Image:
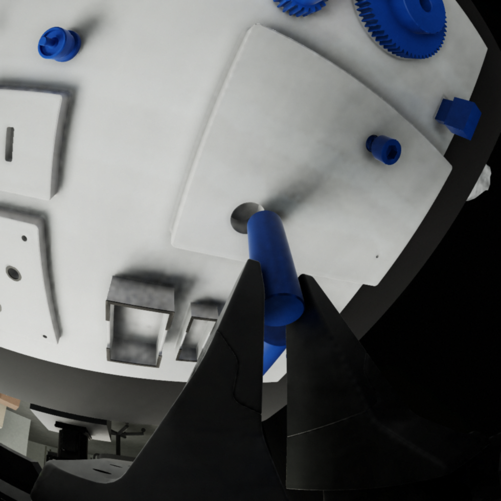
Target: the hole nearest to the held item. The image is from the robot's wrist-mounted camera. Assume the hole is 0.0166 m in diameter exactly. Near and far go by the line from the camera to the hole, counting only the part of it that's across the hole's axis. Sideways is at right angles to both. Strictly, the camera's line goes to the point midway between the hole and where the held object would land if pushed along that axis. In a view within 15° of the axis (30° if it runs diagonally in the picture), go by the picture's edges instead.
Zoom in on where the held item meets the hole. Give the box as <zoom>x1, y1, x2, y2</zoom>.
<zoom>180, 180, 330, 330</zoom>
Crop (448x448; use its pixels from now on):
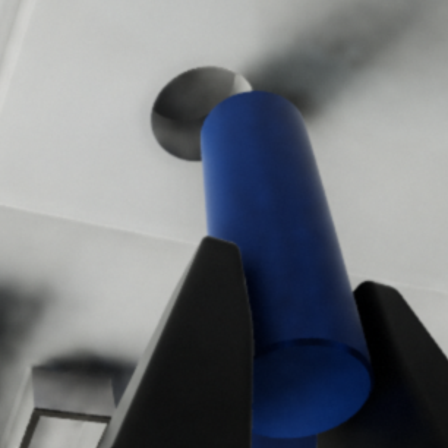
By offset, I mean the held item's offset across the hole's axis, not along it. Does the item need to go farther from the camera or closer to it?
Closer to the camera, by 3.0 mm.
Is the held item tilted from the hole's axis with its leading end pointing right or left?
right
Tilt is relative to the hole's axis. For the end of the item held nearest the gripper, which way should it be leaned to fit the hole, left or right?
right
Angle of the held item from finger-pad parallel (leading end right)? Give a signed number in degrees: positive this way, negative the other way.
-0.9
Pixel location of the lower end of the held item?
(253, 136)
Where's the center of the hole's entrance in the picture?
(205, 115)
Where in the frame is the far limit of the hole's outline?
(225, 155)
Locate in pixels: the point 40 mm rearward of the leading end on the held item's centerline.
(286, 327)
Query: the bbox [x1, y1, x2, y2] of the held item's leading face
[200, 89, 306, 179]
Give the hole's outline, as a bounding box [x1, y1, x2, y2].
[152, 67, 256, 161]
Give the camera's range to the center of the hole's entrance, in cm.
12.0 cm
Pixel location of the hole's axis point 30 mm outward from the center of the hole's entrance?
(256, 230)
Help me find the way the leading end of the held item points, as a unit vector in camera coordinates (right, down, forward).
[-0.05, -0.61, 0.79]
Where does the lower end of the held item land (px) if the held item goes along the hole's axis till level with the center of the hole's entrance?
(242, 115)
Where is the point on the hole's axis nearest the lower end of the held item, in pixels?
(214, 136)
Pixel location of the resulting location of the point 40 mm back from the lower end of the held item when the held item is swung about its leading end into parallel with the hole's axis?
(347, 316)
